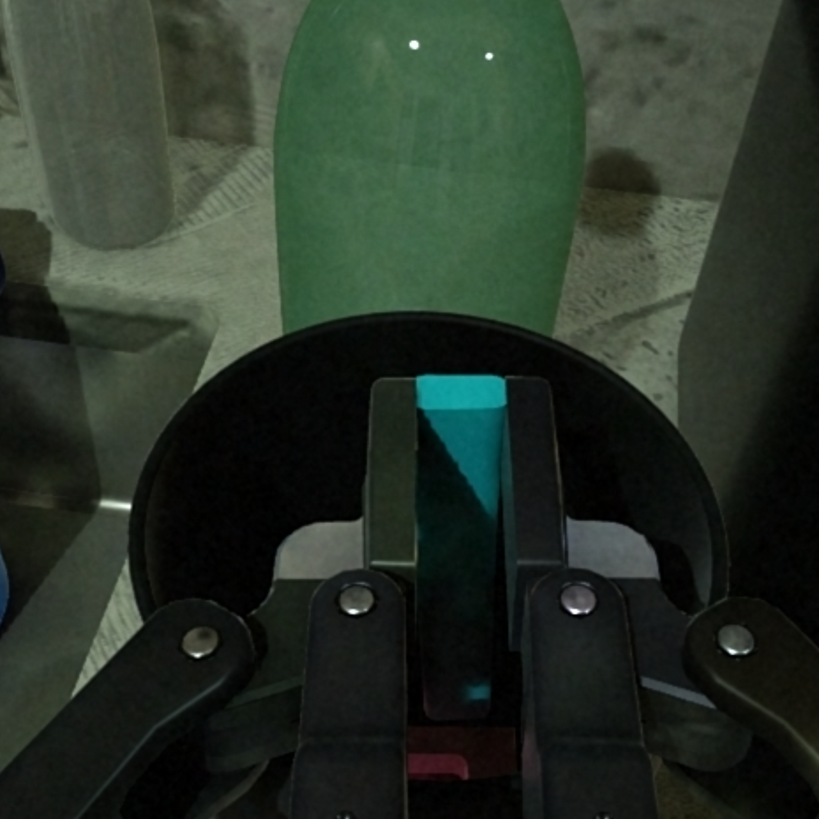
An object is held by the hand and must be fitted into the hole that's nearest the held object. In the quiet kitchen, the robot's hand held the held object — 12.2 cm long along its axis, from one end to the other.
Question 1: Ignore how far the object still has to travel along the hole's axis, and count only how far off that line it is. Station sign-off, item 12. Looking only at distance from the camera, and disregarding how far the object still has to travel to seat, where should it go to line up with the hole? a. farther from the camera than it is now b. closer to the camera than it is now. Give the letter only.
b
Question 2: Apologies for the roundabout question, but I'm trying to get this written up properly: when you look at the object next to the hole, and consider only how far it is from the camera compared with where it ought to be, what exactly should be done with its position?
Move it closer to the camera
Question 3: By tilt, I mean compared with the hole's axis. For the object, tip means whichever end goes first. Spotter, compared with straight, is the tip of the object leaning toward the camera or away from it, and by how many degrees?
Away from the camera, 7°
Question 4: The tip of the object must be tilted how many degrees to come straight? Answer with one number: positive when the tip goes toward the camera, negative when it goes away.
+7°
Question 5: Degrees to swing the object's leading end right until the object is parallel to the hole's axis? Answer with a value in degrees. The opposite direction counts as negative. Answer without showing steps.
-2
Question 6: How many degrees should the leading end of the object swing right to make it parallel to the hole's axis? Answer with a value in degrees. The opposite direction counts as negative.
-2
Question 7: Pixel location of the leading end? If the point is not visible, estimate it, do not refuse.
[457, 704]
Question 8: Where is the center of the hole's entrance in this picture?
[432, 772]
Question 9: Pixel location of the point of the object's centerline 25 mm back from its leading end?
[457, 660]
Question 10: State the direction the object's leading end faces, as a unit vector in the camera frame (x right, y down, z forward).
[0.01, 0.63, 0.78]
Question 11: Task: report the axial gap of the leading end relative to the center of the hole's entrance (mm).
29.0
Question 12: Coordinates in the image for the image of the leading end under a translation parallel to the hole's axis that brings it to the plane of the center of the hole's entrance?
[450, 761]
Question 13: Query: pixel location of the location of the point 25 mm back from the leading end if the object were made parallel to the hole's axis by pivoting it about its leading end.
[463, 647]
